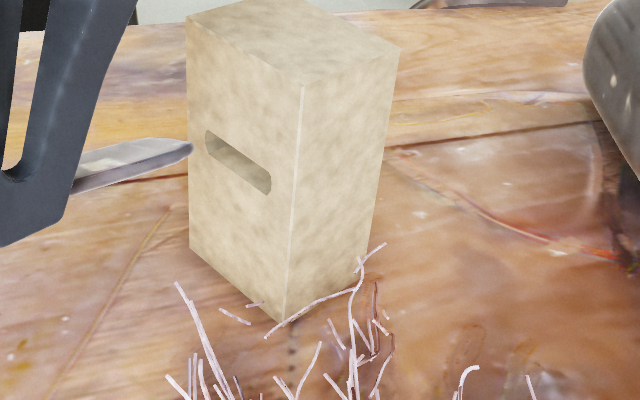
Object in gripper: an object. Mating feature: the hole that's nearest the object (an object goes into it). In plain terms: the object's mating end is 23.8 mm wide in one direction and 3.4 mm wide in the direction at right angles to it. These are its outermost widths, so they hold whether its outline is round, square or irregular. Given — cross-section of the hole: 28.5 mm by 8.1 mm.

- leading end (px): [179, 144]
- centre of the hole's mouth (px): [236, 162]
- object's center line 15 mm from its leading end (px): [127, 159]
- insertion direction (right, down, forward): [0.71, -0.37, 0.60]
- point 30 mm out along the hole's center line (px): [144, 203]
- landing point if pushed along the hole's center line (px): [237, 121]
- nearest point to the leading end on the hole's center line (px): [181, 186]
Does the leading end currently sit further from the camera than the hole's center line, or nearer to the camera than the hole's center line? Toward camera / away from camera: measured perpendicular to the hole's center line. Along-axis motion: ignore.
nearer
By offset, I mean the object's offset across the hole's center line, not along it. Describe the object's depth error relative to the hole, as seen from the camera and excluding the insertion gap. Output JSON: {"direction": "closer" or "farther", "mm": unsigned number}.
{"direction": "closer", "mm": 8}
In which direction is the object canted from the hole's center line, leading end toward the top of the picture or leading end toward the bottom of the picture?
down
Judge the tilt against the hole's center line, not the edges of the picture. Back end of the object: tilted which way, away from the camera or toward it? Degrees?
Toward the camera, 4°
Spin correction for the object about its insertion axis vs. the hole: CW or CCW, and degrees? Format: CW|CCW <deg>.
CW 21
